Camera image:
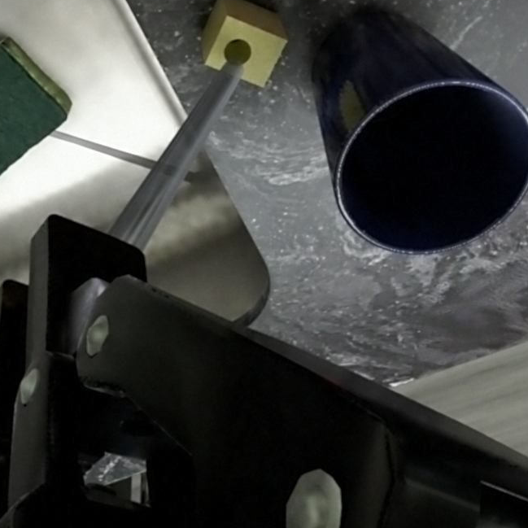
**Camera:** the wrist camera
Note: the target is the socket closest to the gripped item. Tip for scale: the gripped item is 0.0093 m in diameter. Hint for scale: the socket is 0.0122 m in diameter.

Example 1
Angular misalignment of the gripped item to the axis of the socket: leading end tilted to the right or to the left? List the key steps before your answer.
Leading end at (233, 69)
50 mm back along its center line: (214, 99)
If it were straight, that would be at (243, 118)
The difference has a component of 24.2 px to the left
At about 2.67 px/mm, that's 24.2 / 2.67 = 9.1 mm
Its tail end leans asin(9.1 / 50) = 10° that way, so its leading end points to the right
Answer: Right
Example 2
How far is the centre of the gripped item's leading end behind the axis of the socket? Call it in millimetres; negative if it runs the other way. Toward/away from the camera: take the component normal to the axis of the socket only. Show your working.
Leading end at (233, 69), socket at (237, 52)
Gap along the axis ≈ 10.3 mm
Pushed straight in, it lands at (231, 61)
Its miss has a component of 6.9 px away from the viewer
Scale that way ≈ 2.14 px/mm
Offset = 6.9 / 2.14 = 3.2 mm
Answer: +3.2
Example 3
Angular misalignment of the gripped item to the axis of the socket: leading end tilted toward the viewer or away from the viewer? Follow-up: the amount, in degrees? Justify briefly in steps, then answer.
Leading end at (233, 69)
50 mm back along its center line: (214, 99)
If it were straight, that would be at (243, 118)
The difference has a component of 23.0 px toward the viewer
At about 2.43 px/mm, that's 23.0 / 2.43 = 9.5 mm
Its tail end leans asin(9.5 / 50) = 11° that way, so its leading end points away from the viewer
Answer: Away, 11°
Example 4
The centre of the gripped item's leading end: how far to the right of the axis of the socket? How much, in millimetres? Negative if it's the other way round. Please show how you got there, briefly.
Leading end at (233, 69), socket at (237, 52)
Gap along the axis ≈ 10.3 mm
Pushed straight in, it lands at (231, 61)
Its miss has a component of 8.0 px to the left
Scale that way ≈ 2.28 px/mm
Offset = 8.0 / 2.28 = 3.5 mm
Answer: -3.5
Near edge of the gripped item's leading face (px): (231, 59)
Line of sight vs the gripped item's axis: 15°
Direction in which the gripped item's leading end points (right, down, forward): [0.23, -0.40, 0.89]
